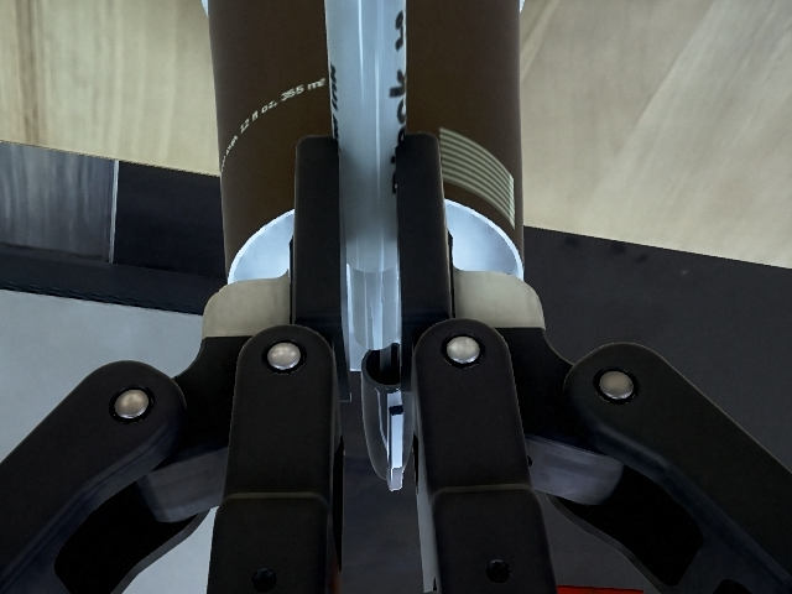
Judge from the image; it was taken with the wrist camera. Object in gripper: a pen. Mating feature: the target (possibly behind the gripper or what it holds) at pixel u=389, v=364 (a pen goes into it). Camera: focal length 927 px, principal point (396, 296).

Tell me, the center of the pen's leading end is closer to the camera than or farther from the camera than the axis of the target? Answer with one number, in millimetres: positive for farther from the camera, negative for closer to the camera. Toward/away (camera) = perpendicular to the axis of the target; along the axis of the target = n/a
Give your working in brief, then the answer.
Leading end at (375, 331), target at (389, 364)
Gap along the axis ≈ 14.7 mm
Pushed straight in, it lands at (376, 371)
Its miss has a component of 6.1 px closer to the camera
Scale that way ≈ 3.9 px/mm
Offset = 6.1 / 3.9 = 1.6 mm
Answer: -1.6

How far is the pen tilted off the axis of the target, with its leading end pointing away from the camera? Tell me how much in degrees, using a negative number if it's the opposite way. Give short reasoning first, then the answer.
If it were straight, the pen would be seen about 35° from end-on
It's seen about 35° from end-on
Its back end leans 35 - 35 = 0°
Answer: 0

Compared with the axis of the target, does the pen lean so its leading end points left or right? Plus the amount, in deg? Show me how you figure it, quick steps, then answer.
Leading end at (375, 331)
50 mm back along its center line: (370, 152)
If it were straight, that would be at (371, 151)
The difference has a component of 1.6 px left
At about 6.27 px/mm, that's 1.6 / 6.27 = 0.3 mm
Its back end leans asin(0.3 / 50) = 0° that way
Answer: 0°

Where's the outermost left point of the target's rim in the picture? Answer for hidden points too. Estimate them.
(365, 364)

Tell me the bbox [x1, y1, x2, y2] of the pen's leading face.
[353, 313, 397, 350]

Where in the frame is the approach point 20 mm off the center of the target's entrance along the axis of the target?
(389, 309)

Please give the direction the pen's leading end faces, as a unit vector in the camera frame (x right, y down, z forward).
[0.00, 0.60, 0.80]

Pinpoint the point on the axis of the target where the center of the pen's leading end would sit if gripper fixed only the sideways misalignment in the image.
(389, 325)

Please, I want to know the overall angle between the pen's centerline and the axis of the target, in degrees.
0°
